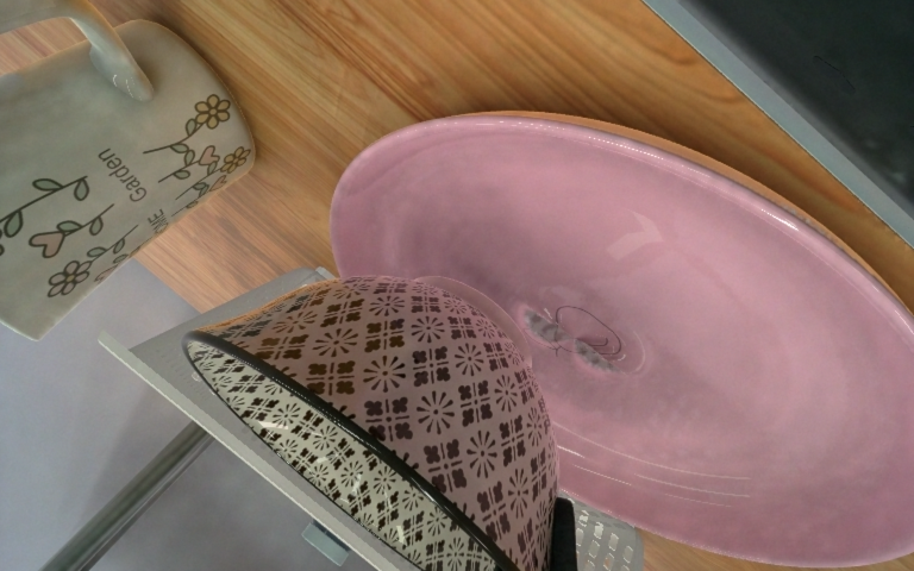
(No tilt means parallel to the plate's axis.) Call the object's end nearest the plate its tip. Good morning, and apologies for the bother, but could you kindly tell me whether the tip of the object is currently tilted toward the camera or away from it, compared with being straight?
Away

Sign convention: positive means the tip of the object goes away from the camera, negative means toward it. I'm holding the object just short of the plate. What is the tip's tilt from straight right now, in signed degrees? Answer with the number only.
3.2

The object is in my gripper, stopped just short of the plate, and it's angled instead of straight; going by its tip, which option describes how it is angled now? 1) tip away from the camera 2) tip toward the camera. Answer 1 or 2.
1

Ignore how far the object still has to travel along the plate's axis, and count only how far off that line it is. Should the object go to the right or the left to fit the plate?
It should go to the right.

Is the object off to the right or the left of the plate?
It's off to the left.

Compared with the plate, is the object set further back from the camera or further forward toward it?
Further forward

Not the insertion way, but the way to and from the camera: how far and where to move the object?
7 mm farther from the camera

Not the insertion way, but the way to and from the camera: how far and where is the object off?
7 mm too close to the camera
